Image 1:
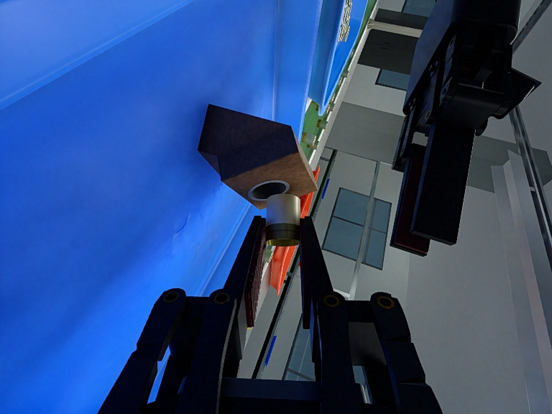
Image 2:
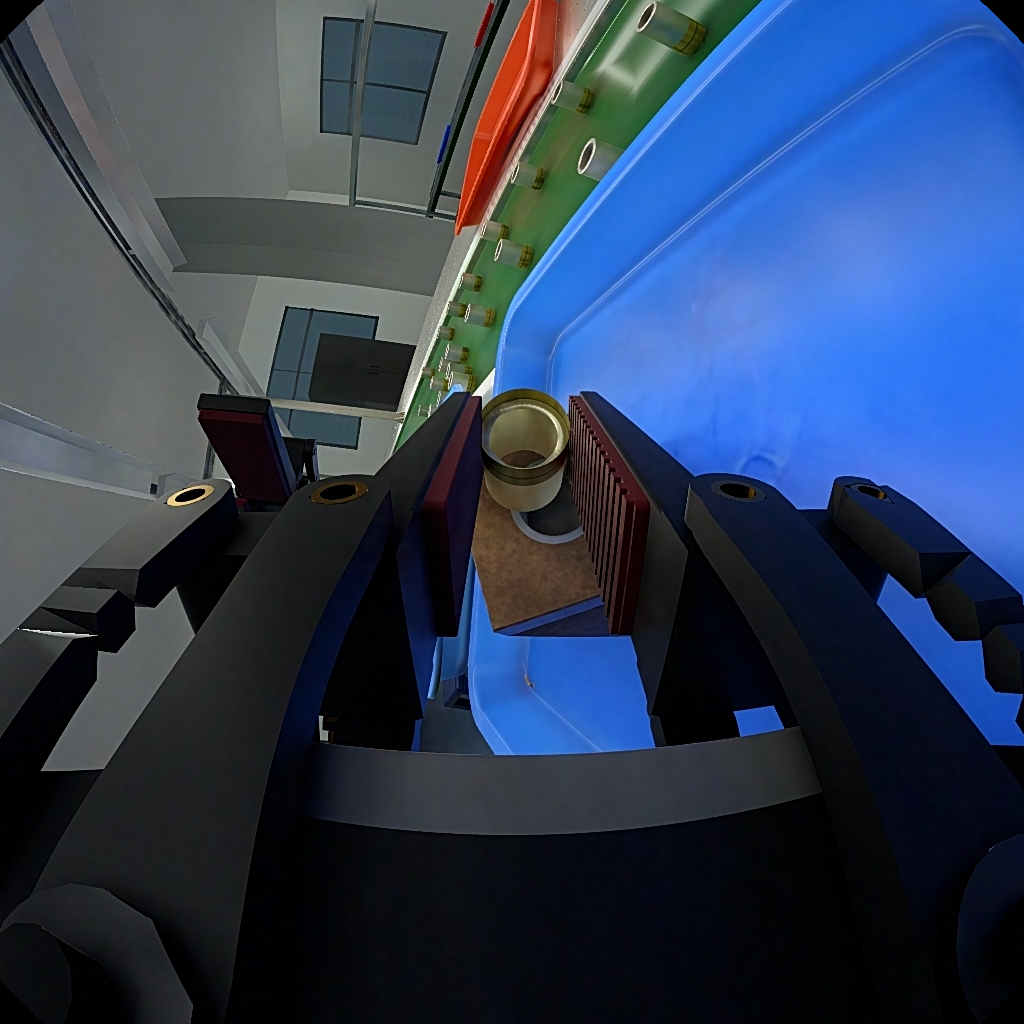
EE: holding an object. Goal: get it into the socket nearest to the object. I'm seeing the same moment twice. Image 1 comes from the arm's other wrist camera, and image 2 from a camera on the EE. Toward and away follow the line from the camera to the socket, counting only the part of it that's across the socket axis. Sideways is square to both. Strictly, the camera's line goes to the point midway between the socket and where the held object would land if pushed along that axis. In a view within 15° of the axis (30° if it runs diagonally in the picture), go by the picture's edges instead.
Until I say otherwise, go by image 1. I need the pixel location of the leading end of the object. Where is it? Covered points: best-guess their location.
[283, 200]
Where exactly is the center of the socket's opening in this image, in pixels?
[268, 191]
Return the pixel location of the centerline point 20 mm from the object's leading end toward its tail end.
[283, 228]
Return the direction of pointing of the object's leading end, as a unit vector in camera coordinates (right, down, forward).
[0.01, -0.94, 0.35]
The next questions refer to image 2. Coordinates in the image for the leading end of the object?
[523, 476]
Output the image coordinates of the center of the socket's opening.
[555, 498]
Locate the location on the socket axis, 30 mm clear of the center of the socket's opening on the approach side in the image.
[535, 457]
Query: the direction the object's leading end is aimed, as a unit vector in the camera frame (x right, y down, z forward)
[0.02, 0.34, 0.94]
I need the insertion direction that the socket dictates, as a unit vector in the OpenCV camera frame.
[0.25, 0.31, 0.92]
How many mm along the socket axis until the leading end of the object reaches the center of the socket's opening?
6.5 mm
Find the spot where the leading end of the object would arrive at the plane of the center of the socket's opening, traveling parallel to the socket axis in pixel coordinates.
[528, 483]
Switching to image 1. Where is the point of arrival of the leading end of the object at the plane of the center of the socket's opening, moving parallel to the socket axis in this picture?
[281, 191]
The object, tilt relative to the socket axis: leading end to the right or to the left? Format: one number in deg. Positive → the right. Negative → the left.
13
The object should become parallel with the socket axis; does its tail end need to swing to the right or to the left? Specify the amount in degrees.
13° right
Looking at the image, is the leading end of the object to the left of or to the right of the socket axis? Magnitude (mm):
8.2 mm right
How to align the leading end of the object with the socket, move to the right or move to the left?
Left
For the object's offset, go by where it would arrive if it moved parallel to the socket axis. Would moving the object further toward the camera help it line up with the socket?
Yes
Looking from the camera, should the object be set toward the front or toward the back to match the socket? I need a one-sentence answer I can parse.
It should be set toward the front.
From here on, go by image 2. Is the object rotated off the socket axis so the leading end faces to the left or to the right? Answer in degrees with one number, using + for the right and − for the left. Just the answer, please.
-12
